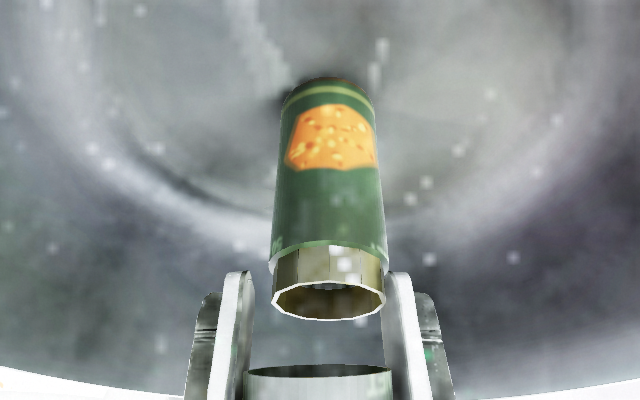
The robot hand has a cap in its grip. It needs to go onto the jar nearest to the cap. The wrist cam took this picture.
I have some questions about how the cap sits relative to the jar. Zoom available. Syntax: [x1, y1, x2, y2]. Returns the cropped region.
[210, 160, 450, 400]
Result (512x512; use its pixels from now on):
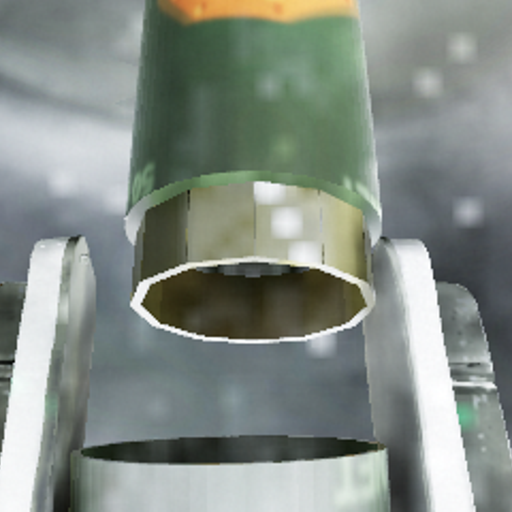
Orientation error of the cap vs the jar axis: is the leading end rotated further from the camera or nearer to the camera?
nearer
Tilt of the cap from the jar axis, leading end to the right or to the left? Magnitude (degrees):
left, 2°
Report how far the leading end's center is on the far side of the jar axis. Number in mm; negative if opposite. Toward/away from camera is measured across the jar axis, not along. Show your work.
Leading end at (229, 447), jar at (253, 306)
Gap along the axis ≈ 20.7 mm
Pushed straight on, it lands at (231, 291)
Its miss has a component of 15.1 px nearer to the camera
Scale that way ≈ 2.43 px/mm
Offset = 15.1 / 2.43 = 6.2 mm
Answer: -6.2
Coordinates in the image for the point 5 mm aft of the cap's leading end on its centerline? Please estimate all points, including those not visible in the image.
(229, 490)
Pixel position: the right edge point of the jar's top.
(377, 307)
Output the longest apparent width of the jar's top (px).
244 px
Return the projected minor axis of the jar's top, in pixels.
85 px
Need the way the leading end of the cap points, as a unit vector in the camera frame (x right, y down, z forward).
[-0.02, -0.95, 0.32]
